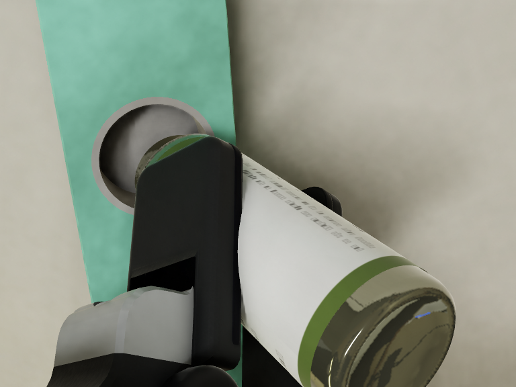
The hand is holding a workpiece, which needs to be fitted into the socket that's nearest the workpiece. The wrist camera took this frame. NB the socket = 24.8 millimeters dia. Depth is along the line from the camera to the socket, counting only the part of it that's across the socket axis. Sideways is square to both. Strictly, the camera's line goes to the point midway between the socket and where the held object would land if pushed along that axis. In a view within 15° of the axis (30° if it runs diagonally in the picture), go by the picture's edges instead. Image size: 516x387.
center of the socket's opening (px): (156,159)
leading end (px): (174,175)
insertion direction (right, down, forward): [-0.32, -0.36, 0.88]
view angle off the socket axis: 21°
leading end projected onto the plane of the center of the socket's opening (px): (170,169)
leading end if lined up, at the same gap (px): (159,164)

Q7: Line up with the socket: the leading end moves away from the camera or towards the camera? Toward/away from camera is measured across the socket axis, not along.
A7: towards

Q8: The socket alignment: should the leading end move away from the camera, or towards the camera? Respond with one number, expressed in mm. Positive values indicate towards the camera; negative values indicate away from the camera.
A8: 4

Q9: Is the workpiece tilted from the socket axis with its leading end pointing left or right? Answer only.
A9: left

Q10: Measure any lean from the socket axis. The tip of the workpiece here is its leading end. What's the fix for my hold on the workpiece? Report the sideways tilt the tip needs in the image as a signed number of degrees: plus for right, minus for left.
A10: 11°

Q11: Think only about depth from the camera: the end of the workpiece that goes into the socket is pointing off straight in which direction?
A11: Toward the camera
